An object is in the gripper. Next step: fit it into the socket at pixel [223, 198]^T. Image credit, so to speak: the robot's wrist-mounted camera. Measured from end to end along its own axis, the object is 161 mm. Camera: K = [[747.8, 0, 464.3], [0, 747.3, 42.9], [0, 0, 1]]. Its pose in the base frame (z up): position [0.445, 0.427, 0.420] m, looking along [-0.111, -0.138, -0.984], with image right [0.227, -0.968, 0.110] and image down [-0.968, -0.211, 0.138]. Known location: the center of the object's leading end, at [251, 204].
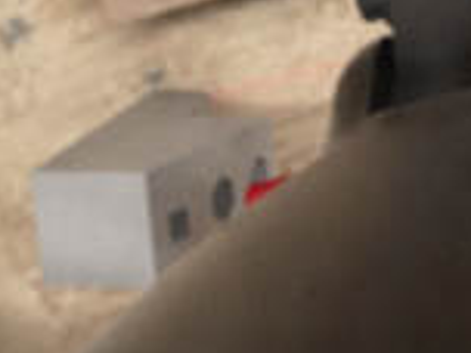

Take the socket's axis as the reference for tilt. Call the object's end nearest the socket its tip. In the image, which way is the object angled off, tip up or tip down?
Tip down

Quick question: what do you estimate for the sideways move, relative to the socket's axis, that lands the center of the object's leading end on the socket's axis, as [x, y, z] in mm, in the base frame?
[-0.9, -2.7, -7.2]

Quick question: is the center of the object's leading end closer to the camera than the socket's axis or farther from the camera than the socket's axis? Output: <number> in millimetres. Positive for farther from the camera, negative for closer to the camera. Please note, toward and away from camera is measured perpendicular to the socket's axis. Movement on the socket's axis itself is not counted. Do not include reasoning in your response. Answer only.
-7.6

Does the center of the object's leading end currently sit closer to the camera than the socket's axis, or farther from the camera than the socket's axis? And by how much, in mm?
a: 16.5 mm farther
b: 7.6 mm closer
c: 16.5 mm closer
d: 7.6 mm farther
b

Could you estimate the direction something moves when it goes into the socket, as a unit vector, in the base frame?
[-0.28, 0.91, -0.30]

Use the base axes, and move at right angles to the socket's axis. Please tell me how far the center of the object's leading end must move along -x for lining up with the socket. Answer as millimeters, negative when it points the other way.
0.9

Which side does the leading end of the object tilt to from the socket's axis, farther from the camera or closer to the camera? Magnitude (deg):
closer, 3°

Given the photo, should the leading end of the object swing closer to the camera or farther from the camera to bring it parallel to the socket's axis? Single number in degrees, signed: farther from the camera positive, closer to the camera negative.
3
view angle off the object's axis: 67°
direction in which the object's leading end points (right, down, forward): [-0.96, 0.25, 0.09]
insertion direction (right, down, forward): [-0.98, 0.03, 0.20]
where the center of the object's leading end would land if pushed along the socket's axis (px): [207, 203]
